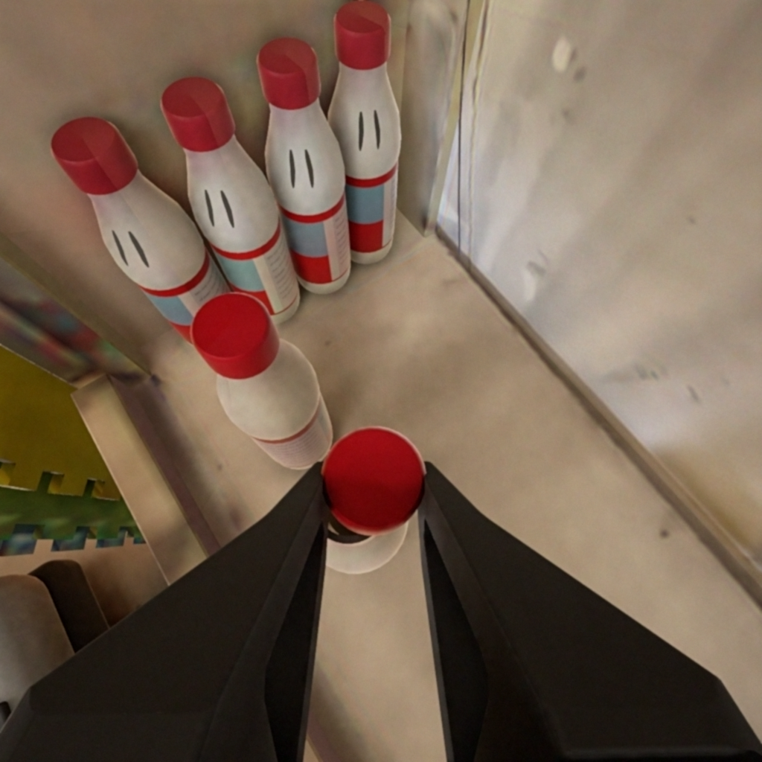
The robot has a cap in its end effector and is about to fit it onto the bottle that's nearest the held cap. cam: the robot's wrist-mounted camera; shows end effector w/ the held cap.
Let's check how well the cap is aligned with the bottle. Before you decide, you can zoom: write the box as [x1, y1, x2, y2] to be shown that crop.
[300, 380, 500, 580]
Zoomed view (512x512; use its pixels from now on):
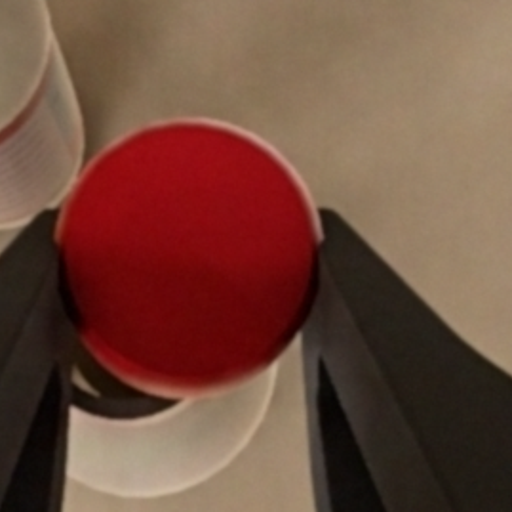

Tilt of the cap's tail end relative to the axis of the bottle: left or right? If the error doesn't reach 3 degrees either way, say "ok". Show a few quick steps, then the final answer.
Lower end at (188, 267)
10 mm back along its center line: (188, 253)
If it were straight, that would be at (188, 252)
The difference has a component of 0.0 px left
At about 10.71 px/mm, that's 0.0 / 10.71 = 0.0 mm
Its tail end leans asin(0.0 / 10) = 0° that way
Answer: ok

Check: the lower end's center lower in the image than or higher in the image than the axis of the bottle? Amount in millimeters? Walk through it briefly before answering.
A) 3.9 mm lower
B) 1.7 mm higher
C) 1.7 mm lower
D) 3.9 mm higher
Lower end at (188, 267), bottle at (125, 312)
Gap along the axis ≈ 5.2 mm
Pushed straight on, it lands at (187, 274)
Its miss has a component of 38.6 px up in the image
Scale that way ≈ 9.78 px/mm
Offset = 38.6 / 9.78 = 3.9 mm
Answer: D
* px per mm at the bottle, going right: 9.6
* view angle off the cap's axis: 7 degrees
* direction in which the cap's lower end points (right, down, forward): [-0.02, 0.35, 0.94]
